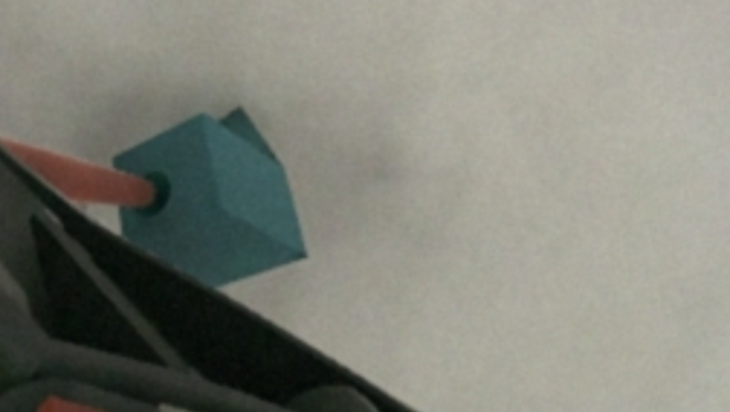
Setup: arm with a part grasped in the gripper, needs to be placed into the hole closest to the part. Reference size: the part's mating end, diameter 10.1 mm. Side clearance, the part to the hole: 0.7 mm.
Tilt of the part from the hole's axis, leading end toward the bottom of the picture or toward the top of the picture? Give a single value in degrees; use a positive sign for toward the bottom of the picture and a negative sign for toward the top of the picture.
-11
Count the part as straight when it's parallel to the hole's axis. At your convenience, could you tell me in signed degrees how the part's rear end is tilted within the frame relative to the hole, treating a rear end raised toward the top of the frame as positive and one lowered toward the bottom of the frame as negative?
-11°
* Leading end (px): (147, 194)
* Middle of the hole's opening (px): (150, 194)
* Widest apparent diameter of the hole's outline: 49 px
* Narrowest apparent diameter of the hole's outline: 37 px
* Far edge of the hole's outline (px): (134, 185)
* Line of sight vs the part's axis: 40 deg
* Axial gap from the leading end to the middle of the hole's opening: 0.8 mm
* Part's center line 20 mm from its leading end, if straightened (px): (93, 165)
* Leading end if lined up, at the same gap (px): (148, 193)
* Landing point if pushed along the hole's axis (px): (149, 195)
